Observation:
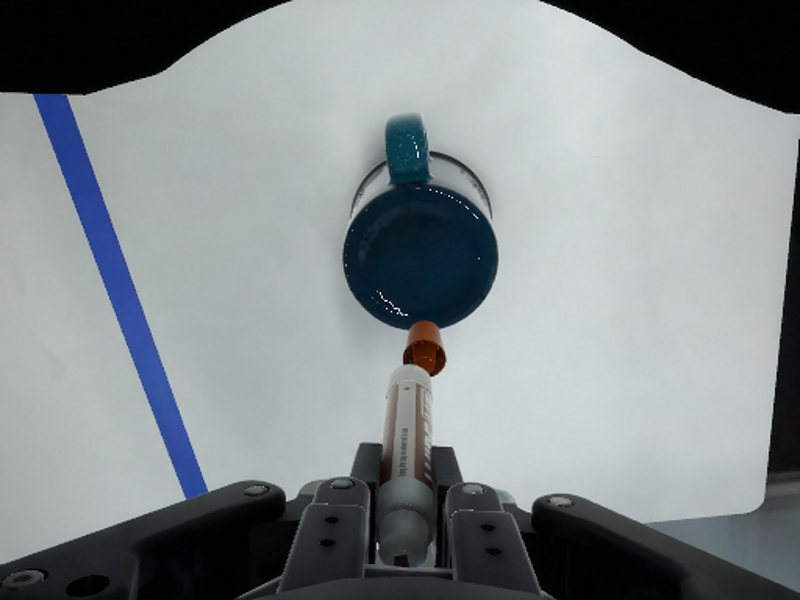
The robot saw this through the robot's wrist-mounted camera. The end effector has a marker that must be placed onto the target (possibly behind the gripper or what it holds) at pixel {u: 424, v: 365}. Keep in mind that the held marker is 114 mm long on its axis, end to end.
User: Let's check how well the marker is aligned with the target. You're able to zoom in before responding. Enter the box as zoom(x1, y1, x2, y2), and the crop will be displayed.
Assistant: zoom(330, 320, 490, 480)
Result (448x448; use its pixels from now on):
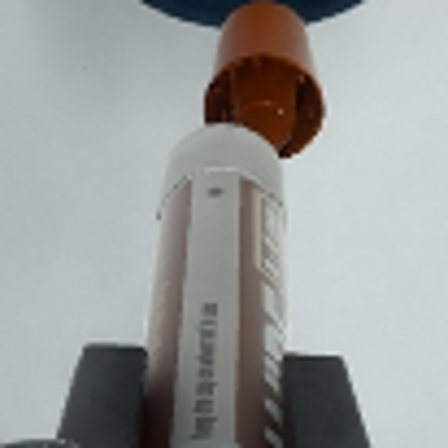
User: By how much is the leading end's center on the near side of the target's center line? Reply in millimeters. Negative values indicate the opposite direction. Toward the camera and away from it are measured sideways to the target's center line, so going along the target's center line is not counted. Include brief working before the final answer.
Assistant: Leading end at (223, 181), target at (263, 128)
Gap along the axis ≈ 10.3 mm
Pushed straight on, it lands at (224, 144)
Its miss has a component of 17.5 px to the far side
Scale that way ≈ 5.85 px/mm
Offset = 17.5 / 5.85 = 3.0 mm
Answer: -3.0
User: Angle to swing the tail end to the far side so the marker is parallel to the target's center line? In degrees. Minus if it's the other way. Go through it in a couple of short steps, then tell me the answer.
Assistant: If it were straight, the marker would be seen about 32° from end-on
It's seen about 24° from end-on
Its tail end leans 32 - 24 = 8° to the near side, so its leading end points to the far side
Answer: 8
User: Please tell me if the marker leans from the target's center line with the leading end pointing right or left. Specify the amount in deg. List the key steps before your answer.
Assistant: Leading end at (223, 181)
50 mm back along its center line: (216, 357)
If it were straight, that would be at (213, 407)
The difference has a component of 1.5 px right
At about 8.54 px/mm, that's 1.5 / 8.54 = 0.2 mm
Its tail end leans asin(0.2 / 50) = 0° that way
Answer: 0°
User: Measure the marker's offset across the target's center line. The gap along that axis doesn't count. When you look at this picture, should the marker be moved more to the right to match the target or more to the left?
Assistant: right
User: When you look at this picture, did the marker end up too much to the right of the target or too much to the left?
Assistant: left
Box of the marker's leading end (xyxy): [162, 123, 284, 237]
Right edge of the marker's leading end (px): (284, 182)
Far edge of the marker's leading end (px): (222, 237)
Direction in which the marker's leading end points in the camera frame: [0.03, -0.27, 0.96]
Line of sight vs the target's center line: 30°
